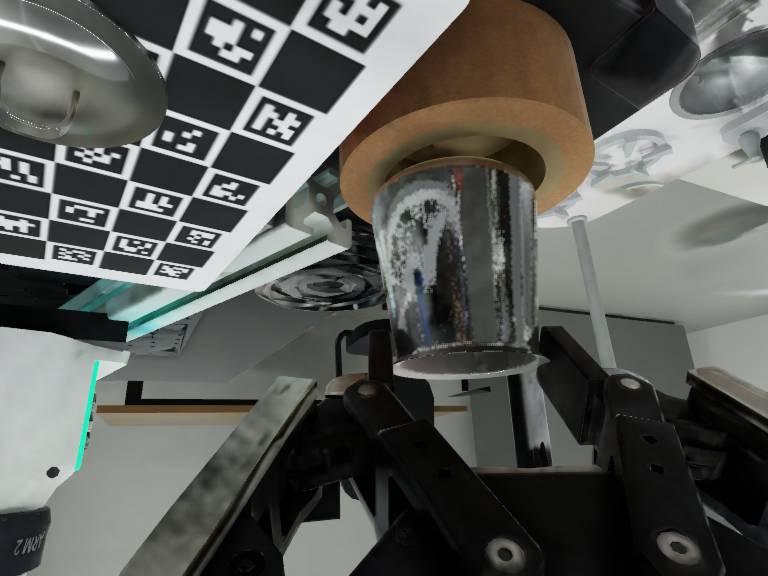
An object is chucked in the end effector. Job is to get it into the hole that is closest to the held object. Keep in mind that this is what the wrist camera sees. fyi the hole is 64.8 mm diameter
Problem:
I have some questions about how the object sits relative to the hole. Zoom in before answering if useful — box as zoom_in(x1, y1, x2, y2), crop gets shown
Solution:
zoom_in(220, 40, 650, 470)
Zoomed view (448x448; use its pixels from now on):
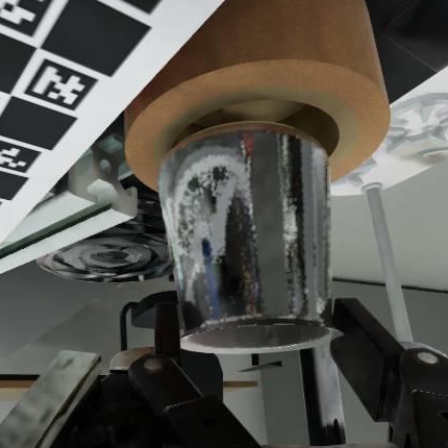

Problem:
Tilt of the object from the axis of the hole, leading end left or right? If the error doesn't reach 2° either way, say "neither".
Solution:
neither

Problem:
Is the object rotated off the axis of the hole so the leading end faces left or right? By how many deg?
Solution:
Right, 1.3°

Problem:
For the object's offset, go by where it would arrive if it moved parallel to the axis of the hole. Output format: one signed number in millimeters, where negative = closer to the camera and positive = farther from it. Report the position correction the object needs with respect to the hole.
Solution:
4.6

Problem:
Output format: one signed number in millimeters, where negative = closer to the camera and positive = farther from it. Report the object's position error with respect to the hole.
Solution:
-4.6

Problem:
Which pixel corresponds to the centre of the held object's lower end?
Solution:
(240, 163)

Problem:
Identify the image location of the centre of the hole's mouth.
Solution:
(253, 151)

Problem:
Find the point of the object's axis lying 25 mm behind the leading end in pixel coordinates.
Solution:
(244, 223)

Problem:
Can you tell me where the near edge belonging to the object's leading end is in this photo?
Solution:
(234, 118)

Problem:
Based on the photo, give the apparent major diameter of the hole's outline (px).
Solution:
170 px

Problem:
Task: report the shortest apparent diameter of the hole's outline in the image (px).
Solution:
87 px

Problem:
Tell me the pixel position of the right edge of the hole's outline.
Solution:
(339, 139)

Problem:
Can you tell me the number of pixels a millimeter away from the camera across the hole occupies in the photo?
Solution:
1.3

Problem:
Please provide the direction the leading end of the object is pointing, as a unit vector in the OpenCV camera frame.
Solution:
[-0.02, -0.94, 0.34]

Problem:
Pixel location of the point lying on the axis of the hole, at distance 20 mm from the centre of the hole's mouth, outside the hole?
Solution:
(258, 197)

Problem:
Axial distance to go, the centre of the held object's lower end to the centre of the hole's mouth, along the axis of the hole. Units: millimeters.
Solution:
6.9 mm

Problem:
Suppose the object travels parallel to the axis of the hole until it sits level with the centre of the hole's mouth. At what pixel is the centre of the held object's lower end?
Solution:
(238, 147)

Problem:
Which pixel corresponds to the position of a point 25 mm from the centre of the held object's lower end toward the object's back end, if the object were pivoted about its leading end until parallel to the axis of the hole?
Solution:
(246, 223)
